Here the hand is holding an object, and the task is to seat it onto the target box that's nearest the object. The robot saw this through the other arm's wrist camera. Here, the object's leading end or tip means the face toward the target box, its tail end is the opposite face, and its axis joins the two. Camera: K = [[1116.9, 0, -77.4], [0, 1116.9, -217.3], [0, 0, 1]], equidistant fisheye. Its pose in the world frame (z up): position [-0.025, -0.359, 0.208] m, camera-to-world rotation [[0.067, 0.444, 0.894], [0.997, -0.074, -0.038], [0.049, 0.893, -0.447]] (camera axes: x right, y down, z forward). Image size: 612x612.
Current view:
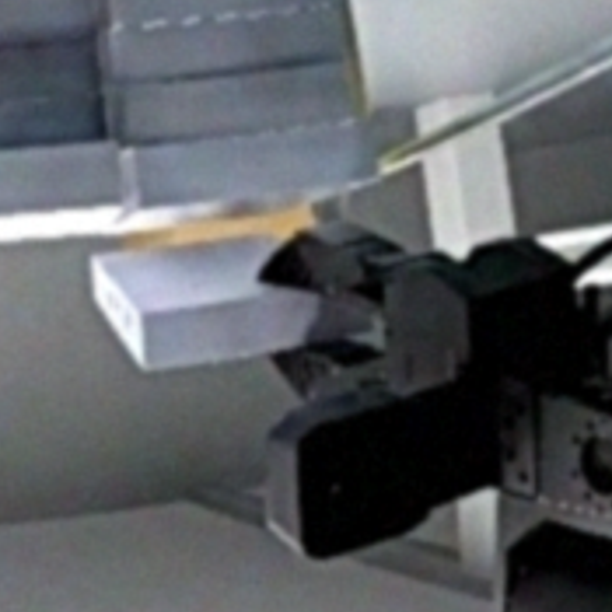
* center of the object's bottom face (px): (213, 266)
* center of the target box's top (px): (222, 213)
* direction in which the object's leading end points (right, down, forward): [-0.08, -0.96, 0.27]
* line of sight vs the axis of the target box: 87 degrees
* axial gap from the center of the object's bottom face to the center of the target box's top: 27.8 mm
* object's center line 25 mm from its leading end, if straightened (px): (217, 310)
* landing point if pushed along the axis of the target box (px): (208, 217)
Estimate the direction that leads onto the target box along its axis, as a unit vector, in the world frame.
[0.00, 0.00, -1.00]
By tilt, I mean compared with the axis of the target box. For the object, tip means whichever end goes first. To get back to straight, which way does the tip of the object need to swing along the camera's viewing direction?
Away from the camera
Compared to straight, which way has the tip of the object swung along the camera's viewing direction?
Toward the camera
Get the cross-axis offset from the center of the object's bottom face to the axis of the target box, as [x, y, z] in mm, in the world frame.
[-28.6, 2.7, 0.0]
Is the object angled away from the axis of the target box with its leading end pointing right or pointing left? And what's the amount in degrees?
right, 1 degree
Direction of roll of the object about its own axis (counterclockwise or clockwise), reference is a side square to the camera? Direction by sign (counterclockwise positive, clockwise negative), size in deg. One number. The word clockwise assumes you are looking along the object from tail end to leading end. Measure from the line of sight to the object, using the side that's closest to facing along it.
-12
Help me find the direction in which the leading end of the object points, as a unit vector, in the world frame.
[-0.19, -0.02, -0.98]
